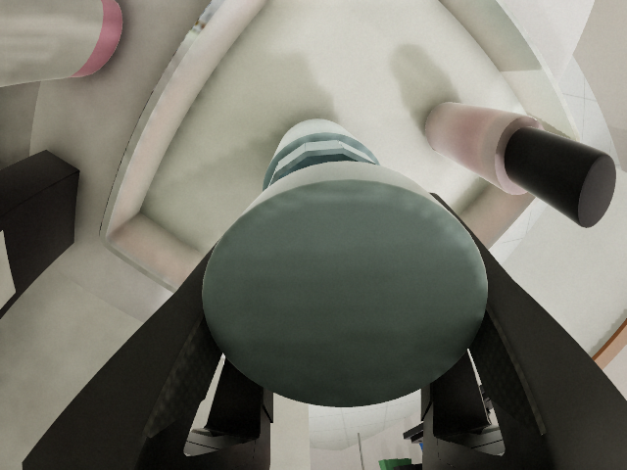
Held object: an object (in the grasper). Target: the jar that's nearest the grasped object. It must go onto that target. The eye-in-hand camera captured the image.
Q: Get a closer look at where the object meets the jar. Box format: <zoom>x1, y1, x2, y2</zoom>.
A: <zoom>190, 0, 570, 380</zoom>
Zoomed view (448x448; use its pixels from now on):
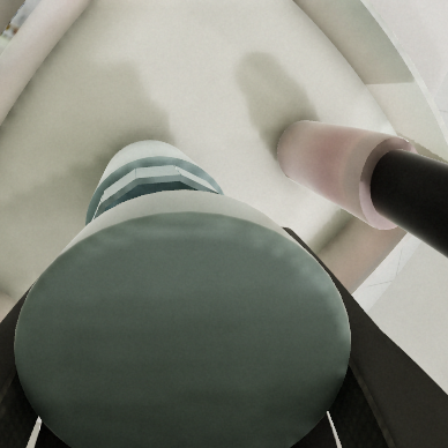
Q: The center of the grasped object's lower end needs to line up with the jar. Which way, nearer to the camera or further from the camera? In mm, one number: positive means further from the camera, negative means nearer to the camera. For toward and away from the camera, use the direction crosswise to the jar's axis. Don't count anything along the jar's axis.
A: 0
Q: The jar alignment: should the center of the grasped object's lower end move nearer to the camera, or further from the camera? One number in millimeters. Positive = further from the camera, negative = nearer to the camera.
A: 0
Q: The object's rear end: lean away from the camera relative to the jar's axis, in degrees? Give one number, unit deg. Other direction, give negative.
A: -6
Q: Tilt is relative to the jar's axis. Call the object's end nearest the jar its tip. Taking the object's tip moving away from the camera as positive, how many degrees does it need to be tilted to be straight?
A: -6°
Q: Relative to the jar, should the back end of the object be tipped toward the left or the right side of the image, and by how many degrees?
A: Toward the right side, 6 degrees
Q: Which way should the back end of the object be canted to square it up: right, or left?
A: It should be canted right.
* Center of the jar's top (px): (164, 252)
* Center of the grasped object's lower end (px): (181, 324)
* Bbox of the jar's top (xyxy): [85, 175, 239, 316]
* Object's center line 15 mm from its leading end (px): (183, 391)
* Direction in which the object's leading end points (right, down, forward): [0.08, -0.41, 0.91]
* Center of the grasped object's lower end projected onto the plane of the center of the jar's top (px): (166, 253)
